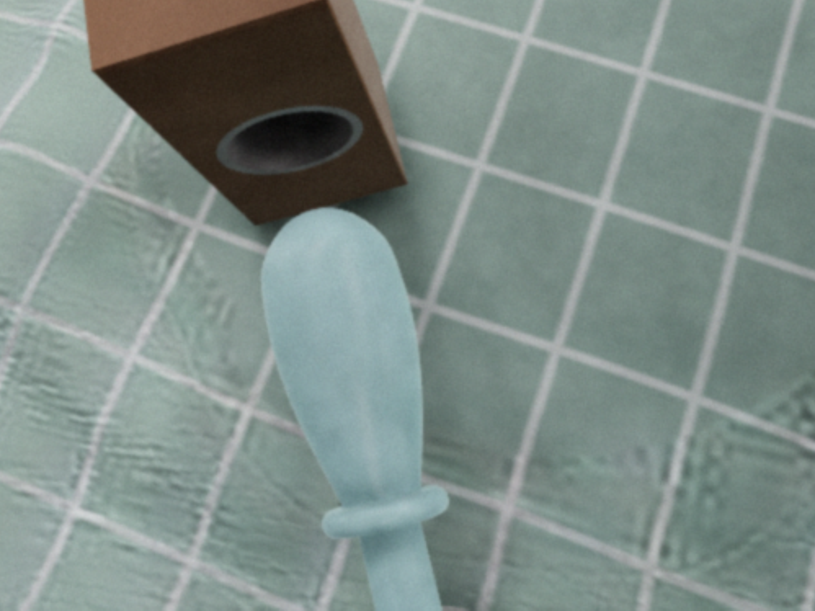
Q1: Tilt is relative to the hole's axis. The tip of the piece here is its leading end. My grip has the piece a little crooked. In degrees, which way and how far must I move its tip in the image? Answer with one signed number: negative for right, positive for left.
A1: -2°
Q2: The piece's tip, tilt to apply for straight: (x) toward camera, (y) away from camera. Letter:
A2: y
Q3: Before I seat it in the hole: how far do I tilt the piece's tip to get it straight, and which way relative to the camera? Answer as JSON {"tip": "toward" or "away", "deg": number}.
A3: {"tip": "away", "deg": 6}
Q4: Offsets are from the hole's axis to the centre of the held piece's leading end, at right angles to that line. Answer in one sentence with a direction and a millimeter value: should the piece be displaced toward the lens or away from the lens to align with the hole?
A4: It should be displaced 16.8 mm away from the lens.
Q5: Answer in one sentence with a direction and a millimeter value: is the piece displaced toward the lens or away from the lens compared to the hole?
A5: It is displaced 16.8 mm toward the lens.
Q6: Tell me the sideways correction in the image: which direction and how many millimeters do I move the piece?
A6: Left, 2.3 mm
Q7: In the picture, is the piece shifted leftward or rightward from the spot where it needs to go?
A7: It's shifted rightward.
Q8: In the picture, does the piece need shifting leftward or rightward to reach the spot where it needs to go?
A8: It needs shifting leftward.
